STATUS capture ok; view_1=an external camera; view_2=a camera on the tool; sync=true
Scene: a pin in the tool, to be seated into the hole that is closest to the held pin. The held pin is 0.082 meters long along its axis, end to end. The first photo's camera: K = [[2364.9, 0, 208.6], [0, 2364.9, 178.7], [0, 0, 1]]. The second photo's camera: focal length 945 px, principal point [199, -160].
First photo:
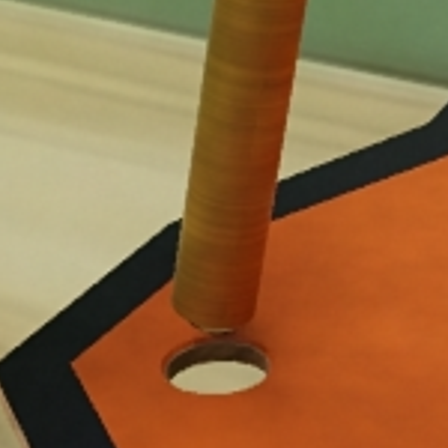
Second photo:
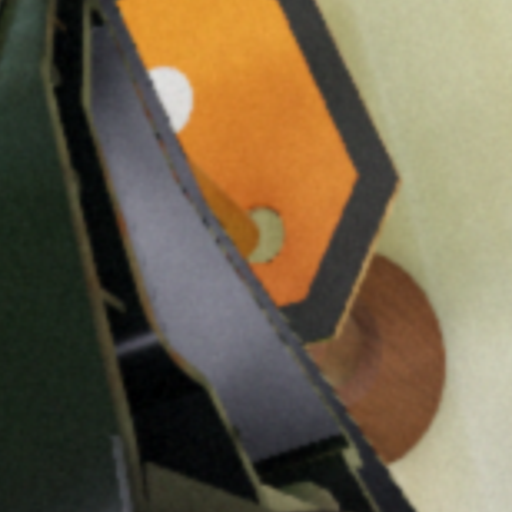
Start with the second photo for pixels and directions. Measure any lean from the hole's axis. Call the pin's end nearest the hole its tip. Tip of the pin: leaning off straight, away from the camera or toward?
Toward

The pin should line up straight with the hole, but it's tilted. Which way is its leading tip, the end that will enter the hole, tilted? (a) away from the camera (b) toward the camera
b

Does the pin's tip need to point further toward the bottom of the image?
No

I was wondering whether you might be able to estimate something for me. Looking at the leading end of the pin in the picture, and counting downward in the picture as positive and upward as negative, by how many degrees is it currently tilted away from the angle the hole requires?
+9°

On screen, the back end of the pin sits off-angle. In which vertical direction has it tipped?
Up

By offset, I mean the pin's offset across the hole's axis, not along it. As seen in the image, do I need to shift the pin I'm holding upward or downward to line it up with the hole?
upward

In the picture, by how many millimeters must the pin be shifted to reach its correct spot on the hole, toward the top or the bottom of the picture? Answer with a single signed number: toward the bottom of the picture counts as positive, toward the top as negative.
-2.3 mm
